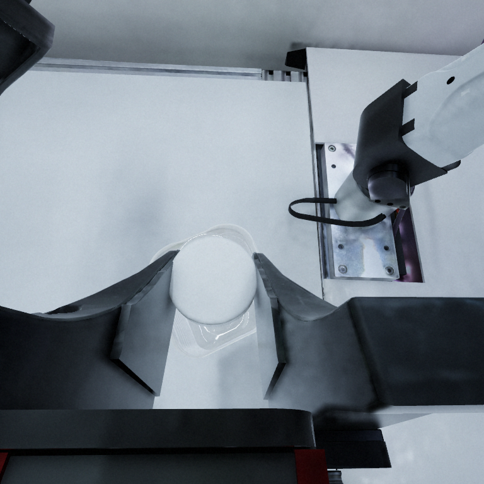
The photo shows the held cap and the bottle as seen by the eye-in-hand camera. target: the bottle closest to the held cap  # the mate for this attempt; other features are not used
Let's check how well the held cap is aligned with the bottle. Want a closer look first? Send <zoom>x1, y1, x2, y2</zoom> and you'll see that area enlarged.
<zoom>120, 210, 350, 440</zoom>
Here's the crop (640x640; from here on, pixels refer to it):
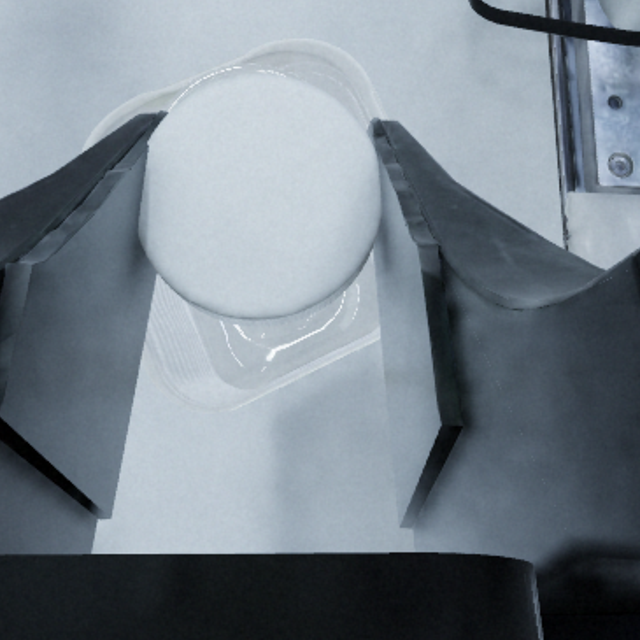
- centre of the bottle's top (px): (247, 153)
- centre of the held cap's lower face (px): (262, 205)
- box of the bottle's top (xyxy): [148, 62, 345, 253]
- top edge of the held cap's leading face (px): (266, 95)
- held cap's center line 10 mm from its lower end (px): (259, 192)
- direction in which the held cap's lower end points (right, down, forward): [-0.04, 0.34, 0.94]
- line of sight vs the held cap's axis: 12°
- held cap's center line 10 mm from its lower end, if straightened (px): (260, 193)
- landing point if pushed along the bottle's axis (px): (264, 212)
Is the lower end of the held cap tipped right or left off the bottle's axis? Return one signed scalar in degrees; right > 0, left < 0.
0
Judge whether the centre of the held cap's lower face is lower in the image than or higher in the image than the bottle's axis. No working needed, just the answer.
lower
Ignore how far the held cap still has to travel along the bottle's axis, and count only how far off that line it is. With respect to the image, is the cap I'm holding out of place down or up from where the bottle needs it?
down
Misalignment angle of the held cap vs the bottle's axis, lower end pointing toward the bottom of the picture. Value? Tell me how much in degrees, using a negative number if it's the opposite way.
+1
